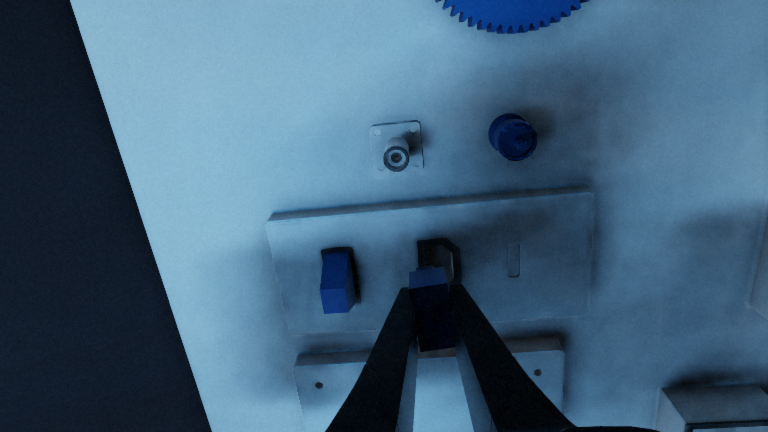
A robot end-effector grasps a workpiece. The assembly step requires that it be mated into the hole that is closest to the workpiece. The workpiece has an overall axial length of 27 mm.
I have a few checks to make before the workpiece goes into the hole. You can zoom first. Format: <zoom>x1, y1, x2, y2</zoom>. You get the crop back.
<zoom>340, 200, 520, 380</zoom>
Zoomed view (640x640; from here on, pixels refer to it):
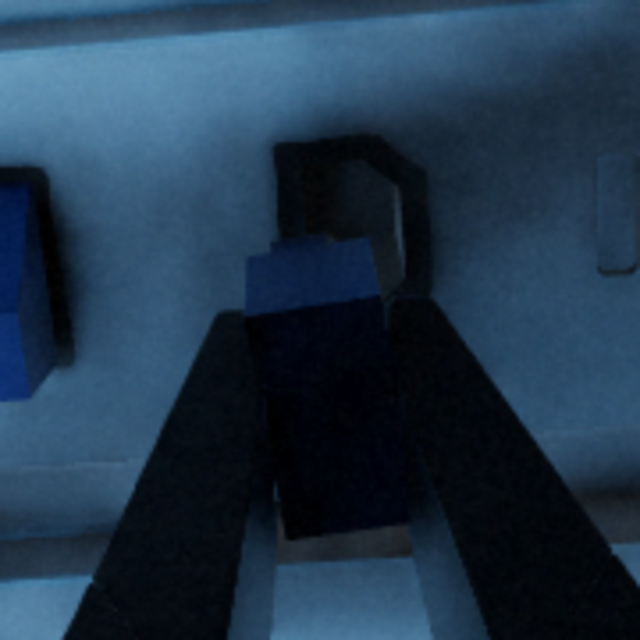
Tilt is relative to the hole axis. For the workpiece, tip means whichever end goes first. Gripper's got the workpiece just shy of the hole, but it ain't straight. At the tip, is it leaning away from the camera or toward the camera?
Away
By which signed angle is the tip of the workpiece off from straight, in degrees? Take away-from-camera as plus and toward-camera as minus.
+11°
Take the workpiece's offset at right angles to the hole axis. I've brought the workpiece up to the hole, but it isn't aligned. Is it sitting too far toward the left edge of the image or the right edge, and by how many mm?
The left edge, 4 mm
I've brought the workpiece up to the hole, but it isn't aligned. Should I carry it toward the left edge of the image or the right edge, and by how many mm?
The right edge, 4 mm
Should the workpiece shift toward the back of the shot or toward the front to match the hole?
Toward the front
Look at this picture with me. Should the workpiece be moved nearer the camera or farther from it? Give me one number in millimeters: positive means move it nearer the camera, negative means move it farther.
+5 mm
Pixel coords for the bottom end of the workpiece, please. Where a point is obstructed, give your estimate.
(321, 312)
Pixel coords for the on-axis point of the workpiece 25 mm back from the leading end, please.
(331, 412)
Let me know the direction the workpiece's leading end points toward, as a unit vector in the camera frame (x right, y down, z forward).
[0.06, -0.19, 0.98]
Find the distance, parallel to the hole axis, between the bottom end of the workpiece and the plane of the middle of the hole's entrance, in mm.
6 mm
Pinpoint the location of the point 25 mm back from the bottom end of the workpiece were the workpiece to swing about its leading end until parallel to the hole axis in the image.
(336, 459)
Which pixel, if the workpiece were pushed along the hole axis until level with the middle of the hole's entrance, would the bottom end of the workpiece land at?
(318, 284)
